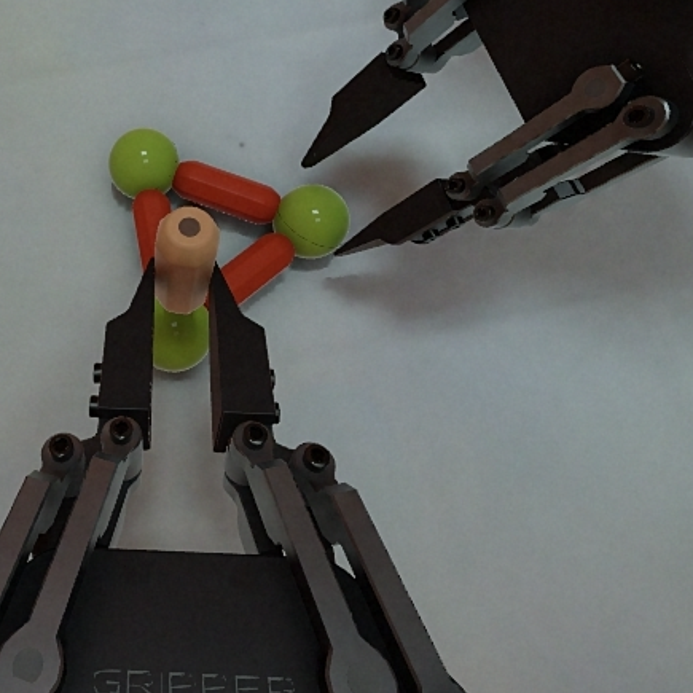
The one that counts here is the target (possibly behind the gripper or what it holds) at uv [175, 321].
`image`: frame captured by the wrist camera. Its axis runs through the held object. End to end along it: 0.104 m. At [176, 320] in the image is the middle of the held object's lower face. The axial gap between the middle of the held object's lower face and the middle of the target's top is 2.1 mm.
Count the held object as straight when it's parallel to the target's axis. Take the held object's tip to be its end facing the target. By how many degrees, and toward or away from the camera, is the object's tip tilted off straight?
4 degrees, toward the camera.
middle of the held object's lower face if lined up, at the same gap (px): [176, 319]

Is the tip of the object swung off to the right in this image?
Yes.
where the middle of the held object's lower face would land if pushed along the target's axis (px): [176, 321]
